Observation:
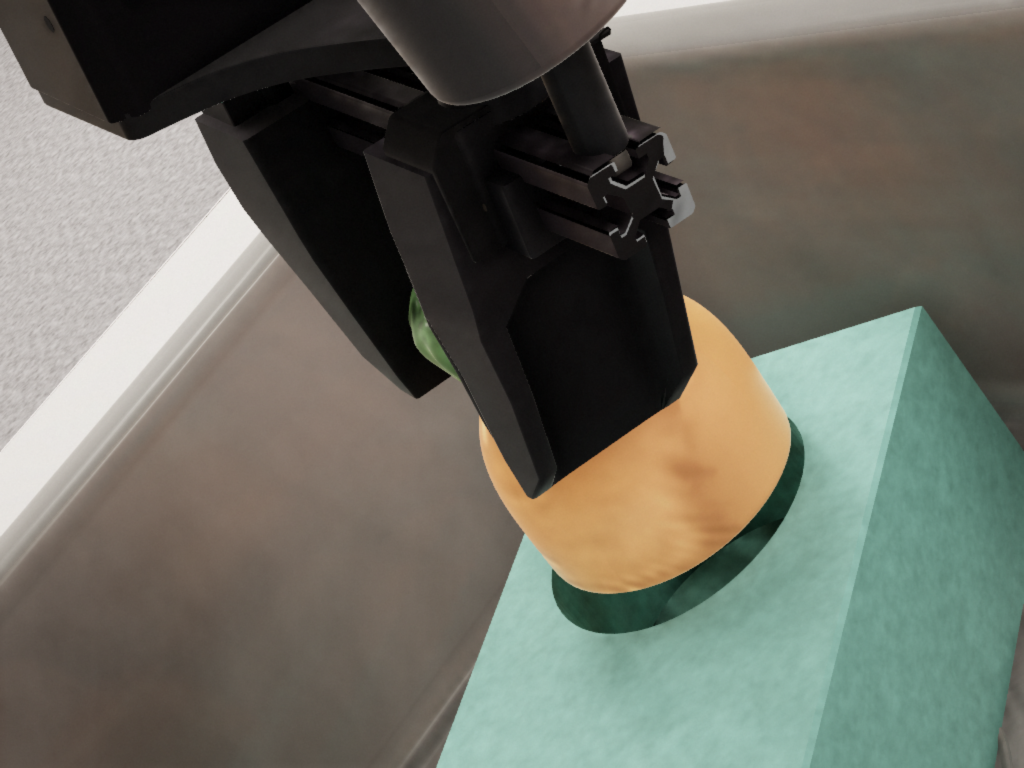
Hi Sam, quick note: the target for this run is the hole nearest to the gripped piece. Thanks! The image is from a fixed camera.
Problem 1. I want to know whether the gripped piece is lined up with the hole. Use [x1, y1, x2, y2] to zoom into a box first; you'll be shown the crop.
[420, 210, 960, 750]
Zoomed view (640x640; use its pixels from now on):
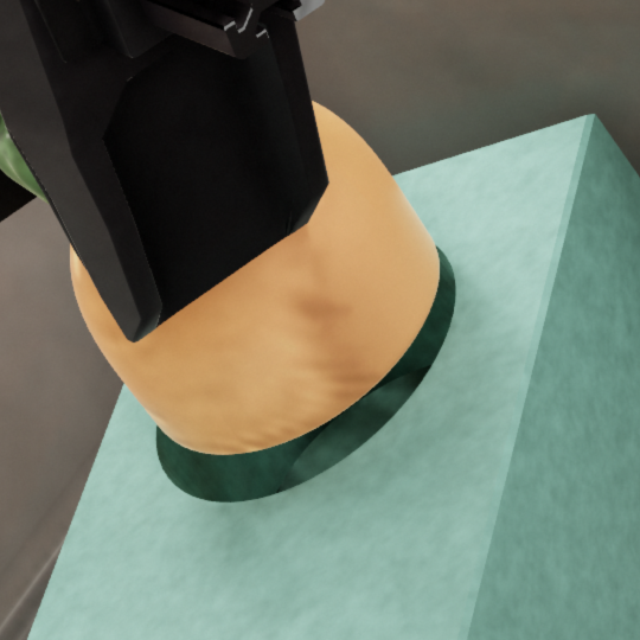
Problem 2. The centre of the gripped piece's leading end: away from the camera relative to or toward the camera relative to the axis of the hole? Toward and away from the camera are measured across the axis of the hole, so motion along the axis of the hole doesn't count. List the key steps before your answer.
Lower end at (292, 333), hole at (302, 363)
Gap along the axis ≈ 4.8 mm
Pushed straight in, it lands at (315, 361)
Its miss has a component of 7.6 px toward the camera
Scale that way ≈ 4.76 px/mm
Offset = 7.6 / 4.76 = 1.6 mm
=> toward
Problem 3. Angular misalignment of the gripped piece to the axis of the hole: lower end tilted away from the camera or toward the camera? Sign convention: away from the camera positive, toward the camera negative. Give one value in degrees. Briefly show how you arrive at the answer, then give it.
Lower end at (292, 333)
10 mm back along its center line: (249, 270)
If it were straight, that would be at (244, 273)
The difference has a component of 1.1 px toward the camera
At about 4.56 px/mm, that's 1.1 / 4.56 = 0.2 mm
Its top leans asin(0.2 / 10) = 1° that way, so its lower end points away from the camera
=> 1
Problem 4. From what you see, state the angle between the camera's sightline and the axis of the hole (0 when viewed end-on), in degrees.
58°
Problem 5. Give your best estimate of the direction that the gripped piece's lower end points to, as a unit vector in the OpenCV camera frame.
[0.51, 0.71, 0.48]
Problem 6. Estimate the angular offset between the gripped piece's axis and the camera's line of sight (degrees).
57°
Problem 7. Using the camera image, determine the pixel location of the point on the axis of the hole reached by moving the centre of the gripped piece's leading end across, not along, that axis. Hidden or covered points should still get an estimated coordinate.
(279, 335)
